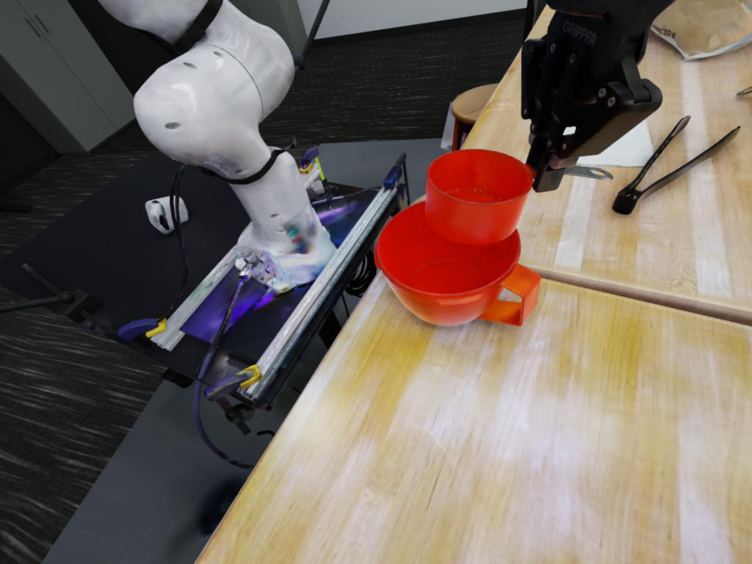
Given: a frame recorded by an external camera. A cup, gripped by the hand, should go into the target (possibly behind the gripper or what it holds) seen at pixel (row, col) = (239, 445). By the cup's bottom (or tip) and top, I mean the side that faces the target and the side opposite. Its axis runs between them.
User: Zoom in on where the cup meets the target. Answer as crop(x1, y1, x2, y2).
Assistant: crop(280, 40, 660, 420)
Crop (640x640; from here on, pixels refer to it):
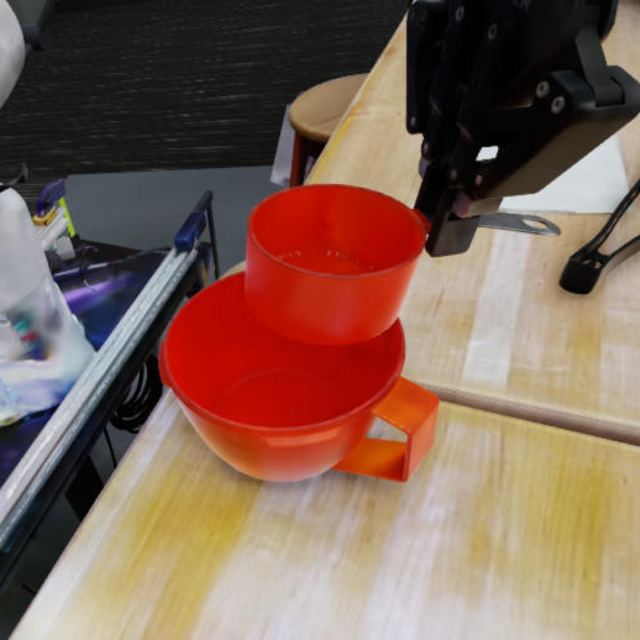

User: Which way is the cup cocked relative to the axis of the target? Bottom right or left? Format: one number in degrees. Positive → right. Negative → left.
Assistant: -7

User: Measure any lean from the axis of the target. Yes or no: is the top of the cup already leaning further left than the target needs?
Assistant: no

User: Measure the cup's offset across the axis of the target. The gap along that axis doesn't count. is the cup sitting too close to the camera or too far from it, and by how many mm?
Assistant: too far from the camera, 15.5 mm

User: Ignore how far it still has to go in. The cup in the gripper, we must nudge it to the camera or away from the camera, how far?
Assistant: To the camera, 15.5 mm.

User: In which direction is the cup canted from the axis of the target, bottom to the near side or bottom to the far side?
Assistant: Near side

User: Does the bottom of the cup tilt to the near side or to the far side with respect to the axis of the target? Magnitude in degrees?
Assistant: Near side, 3 degrees

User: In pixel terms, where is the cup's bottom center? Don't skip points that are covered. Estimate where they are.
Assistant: [320, 296]

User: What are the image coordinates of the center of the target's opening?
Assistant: [278, 336]

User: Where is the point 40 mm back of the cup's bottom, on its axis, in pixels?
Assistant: [333, 233]

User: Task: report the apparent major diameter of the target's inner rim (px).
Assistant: 234 px

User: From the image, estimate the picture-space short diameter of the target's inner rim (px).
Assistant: 161 px

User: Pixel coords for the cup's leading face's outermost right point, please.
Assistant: [399, 301]

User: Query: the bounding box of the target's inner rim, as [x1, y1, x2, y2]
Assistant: [166, 266, 401, 427]

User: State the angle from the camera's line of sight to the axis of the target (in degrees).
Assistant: 46 degrees

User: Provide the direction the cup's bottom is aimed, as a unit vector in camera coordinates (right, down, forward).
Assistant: [0.05, 0.66, 0.75]

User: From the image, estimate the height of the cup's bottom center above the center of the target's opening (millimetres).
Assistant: 16.6 mm

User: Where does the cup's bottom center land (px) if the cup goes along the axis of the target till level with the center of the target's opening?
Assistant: [319, 318]

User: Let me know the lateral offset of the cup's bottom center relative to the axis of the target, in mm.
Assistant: 27.8 mm

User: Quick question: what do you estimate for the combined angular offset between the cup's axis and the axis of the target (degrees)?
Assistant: 7 degrees
